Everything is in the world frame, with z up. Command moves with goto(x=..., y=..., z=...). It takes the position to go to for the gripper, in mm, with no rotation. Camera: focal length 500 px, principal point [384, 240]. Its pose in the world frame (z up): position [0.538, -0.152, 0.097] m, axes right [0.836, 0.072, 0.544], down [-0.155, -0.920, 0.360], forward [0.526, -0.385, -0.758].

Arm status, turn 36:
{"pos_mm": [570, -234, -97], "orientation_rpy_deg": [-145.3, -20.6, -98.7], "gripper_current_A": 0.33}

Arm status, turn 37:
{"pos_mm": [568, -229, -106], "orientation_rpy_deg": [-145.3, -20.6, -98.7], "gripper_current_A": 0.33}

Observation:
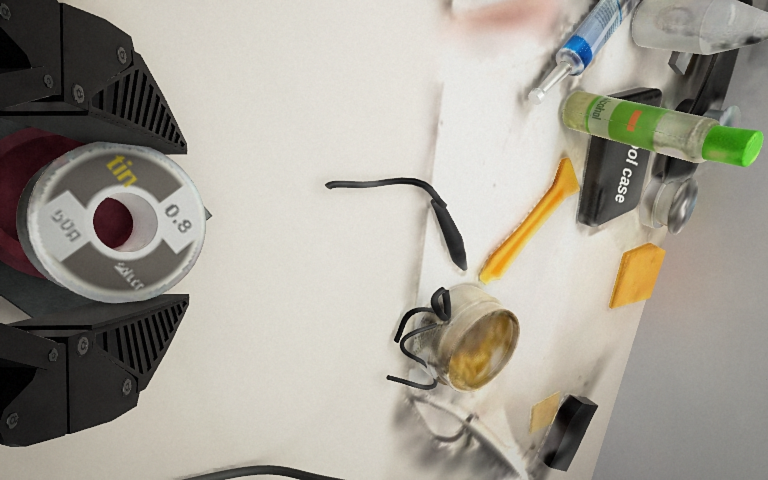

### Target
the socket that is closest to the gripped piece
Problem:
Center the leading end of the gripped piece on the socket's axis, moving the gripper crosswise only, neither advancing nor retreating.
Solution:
goto(x=558, y=-226, z=-106)

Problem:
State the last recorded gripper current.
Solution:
0.33 A

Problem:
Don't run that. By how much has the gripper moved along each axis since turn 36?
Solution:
[-2, 5, -9]

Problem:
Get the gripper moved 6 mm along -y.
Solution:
goto(x=568, y=-235, z=-106)
